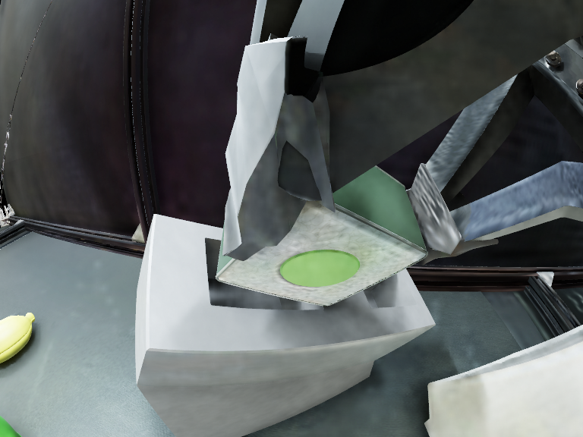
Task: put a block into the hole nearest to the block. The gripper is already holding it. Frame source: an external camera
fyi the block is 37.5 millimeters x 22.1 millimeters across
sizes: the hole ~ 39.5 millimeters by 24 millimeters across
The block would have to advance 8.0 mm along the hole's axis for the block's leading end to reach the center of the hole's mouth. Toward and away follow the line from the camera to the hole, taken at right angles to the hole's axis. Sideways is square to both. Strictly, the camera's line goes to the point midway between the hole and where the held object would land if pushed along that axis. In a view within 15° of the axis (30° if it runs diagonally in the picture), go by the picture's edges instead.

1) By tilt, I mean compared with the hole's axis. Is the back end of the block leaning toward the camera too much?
Yes
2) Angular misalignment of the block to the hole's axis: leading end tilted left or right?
Left
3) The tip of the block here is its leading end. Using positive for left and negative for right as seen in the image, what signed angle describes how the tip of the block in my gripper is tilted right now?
9°
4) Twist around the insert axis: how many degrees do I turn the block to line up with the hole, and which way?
9°, counterclockwise
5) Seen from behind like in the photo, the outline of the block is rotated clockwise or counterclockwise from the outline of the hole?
clockwise
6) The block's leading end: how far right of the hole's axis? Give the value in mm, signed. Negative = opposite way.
0
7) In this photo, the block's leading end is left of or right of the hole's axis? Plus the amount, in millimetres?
0 mm
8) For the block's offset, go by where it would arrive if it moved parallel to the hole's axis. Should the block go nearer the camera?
No
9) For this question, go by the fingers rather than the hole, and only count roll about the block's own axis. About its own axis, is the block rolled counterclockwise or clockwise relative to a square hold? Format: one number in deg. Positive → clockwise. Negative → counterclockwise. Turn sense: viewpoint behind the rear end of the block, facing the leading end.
9
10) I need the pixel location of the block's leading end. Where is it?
(276, 262)
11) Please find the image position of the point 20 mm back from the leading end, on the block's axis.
(319, 230)
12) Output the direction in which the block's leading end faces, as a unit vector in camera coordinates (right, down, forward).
[-0.57, 0.51, 0.65]
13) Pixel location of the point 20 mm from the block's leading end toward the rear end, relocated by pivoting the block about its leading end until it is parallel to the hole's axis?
(314, 217)
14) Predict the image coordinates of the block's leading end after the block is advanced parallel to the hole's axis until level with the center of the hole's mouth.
(264, 276)
